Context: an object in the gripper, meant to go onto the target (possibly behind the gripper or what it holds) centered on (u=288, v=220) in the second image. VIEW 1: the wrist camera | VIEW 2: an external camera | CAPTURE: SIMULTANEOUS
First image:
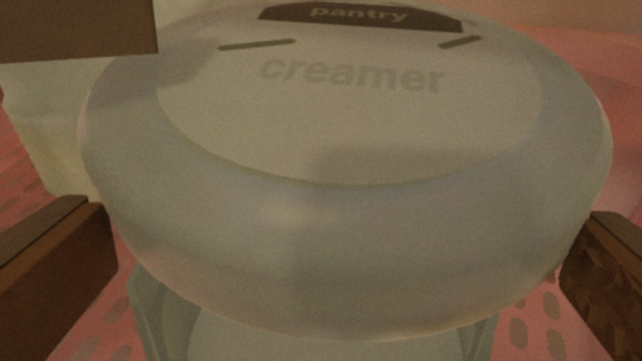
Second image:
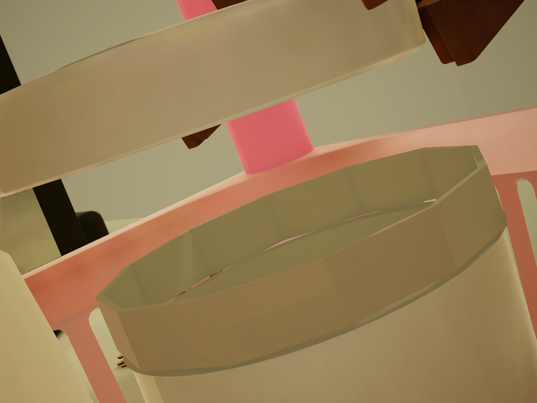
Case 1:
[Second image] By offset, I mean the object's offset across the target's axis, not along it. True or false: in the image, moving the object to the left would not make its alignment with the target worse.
False
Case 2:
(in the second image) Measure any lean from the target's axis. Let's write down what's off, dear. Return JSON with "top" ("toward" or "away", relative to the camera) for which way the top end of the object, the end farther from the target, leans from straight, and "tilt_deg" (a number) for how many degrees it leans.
{"top": "away", "tilt_deg": 2.6}
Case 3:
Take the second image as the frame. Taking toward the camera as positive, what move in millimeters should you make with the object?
-1 mm
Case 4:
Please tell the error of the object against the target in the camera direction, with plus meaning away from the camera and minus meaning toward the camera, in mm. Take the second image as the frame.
-1 mm
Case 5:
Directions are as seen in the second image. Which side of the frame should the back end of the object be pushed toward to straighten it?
Left
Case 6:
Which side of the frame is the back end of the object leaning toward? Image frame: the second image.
Right
